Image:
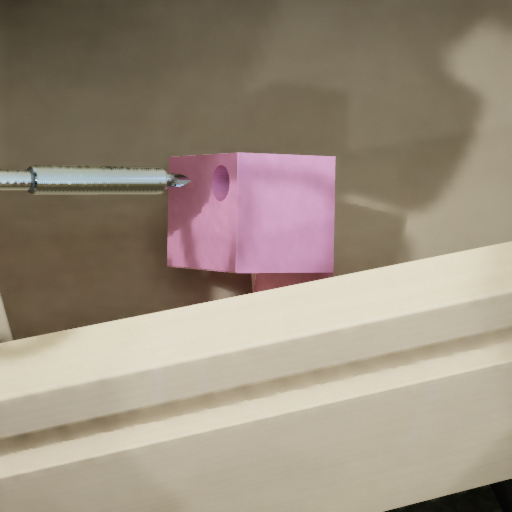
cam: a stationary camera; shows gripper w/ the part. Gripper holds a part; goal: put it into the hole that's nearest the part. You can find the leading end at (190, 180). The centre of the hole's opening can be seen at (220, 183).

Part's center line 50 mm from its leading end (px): (53, 179)
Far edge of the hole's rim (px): (212, 182)
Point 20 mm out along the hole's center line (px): (169, 181)
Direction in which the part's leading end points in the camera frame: [0.86, -0.03, 0.51]
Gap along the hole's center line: 13.3 mm
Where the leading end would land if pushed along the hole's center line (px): (224, 181)
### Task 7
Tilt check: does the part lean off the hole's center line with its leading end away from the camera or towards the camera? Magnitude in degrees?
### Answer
Away, 1°
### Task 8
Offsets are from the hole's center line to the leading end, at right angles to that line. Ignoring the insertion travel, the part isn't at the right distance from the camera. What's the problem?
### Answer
It's too close to the camera.
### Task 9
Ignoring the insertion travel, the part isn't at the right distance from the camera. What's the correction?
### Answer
Move it farther from the camera.
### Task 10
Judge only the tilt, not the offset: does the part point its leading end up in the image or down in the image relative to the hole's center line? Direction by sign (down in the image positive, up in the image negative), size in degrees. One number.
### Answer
-1
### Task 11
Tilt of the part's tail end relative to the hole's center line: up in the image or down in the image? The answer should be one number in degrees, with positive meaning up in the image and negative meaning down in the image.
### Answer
-1
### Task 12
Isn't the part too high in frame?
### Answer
Yes
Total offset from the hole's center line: 3.0 mm
